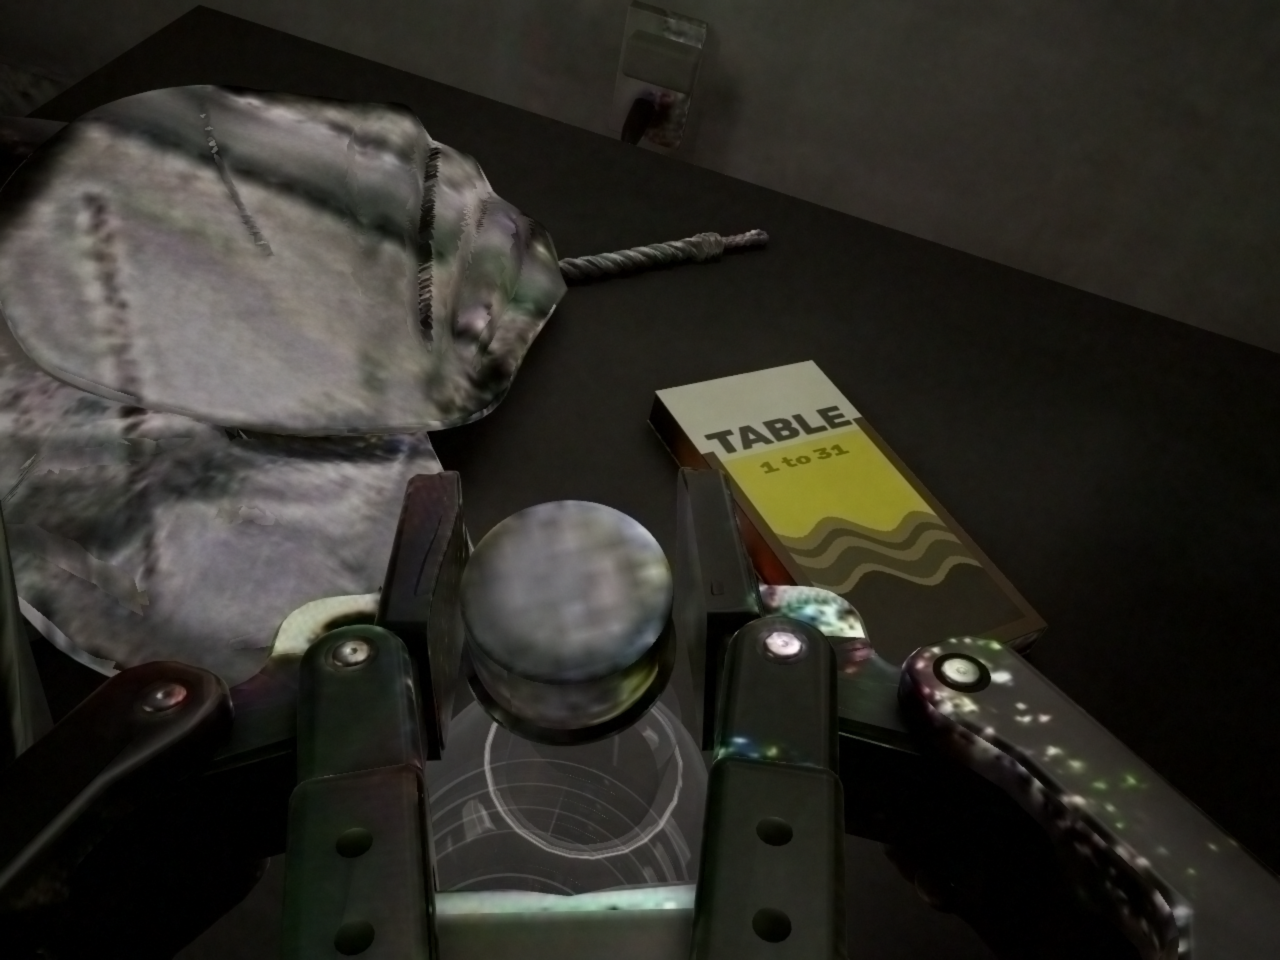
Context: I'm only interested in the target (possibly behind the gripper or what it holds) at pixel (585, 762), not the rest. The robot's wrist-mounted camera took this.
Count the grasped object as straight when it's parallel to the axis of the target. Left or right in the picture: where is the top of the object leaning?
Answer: Left

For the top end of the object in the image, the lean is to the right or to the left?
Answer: left

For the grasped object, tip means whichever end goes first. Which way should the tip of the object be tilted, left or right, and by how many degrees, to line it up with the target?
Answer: Left, 8 degrees

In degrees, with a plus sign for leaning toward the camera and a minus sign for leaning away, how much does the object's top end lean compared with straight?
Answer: +11°

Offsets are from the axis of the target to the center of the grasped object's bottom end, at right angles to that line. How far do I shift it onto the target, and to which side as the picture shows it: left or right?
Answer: 7.2 mm to the right

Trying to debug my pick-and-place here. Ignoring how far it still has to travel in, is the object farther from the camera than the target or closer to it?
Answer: Farther

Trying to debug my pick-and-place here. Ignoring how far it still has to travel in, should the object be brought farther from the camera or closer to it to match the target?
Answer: Closer
